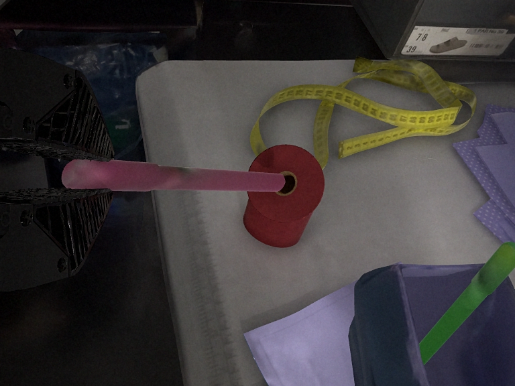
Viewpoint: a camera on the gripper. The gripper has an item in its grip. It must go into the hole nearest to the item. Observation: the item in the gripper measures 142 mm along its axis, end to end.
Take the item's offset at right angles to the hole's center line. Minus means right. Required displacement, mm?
-2 mm
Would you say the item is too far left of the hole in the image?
Yes
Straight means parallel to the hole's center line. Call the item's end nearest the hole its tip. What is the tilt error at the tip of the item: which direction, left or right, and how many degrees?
Right, 31°
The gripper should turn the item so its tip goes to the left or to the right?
So the tip goes to the left.
